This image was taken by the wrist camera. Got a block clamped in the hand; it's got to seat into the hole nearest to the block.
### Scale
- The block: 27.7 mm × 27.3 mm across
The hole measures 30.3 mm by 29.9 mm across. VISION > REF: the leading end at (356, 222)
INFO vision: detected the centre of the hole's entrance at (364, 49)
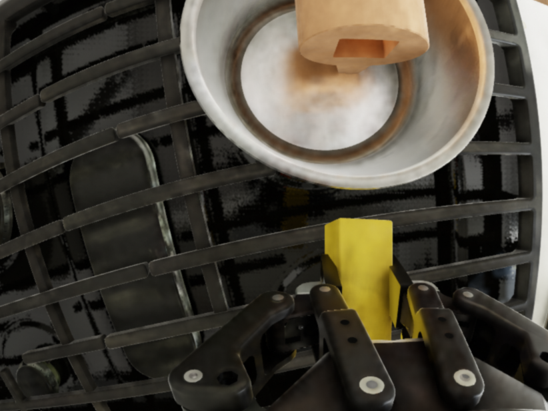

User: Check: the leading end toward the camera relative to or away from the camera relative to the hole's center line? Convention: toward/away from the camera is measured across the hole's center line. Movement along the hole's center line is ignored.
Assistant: Toward
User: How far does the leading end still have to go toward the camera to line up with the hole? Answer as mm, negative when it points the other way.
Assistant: -13.0
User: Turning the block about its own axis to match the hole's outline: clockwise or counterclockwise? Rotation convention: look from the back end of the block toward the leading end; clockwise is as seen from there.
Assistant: Counterclockwise
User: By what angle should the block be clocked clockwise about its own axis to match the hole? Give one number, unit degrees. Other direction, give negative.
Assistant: -10
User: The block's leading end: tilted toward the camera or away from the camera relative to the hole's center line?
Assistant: Away
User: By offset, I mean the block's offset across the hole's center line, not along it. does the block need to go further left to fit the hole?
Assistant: no
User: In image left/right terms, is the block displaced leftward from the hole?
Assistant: Yes
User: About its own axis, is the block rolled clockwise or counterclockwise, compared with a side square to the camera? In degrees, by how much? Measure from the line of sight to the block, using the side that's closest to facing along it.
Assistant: Clockwise, 20 deg
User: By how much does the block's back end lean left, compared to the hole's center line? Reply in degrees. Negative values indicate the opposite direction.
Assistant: +1
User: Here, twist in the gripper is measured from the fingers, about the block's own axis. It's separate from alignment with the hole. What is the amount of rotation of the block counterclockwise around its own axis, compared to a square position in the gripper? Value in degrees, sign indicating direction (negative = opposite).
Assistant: -10
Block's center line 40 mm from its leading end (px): (357, 301)
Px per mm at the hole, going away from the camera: 0.6
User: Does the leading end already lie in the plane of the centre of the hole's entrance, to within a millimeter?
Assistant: No
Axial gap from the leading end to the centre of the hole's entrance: 93.7 mm
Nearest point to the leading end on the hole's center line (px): (373, 217)
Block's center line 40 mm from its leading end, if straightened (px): (358, 295)
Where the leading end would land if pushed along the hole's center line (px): (345, 41)
